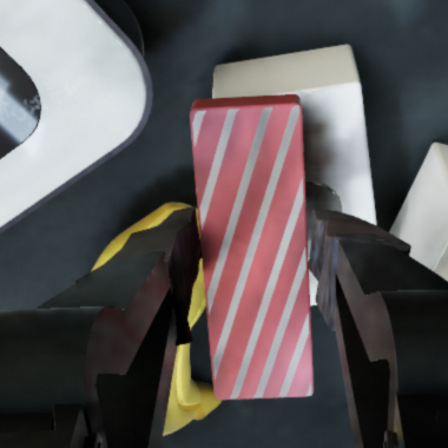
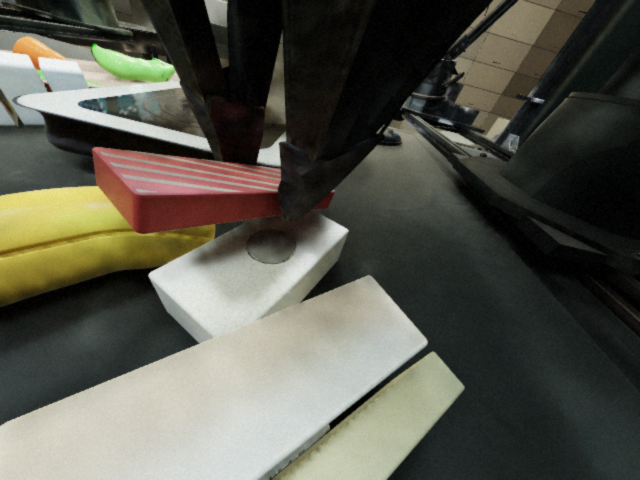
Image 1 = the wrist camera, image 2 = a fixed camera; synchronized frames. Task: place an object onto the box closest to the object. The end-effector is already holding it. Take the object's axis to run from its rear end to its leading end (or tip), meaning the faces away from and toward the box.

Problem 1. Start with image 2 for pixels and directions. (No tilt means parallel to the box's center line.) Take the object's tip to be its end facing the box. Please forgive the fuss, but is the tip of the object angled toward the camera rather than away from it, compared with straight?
Yes

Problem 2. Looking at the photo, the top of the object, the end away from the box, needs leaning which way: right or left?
left

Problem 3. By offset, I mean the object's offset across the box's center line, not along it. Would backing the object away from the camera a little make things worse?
Yes

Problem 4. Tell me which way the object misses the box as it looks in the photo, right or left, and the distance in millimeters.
Left, 8.1 millimeters

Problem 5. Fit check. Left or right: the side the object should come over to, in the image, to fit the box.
Right

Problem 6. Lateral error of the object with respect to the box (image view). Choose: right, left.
Left
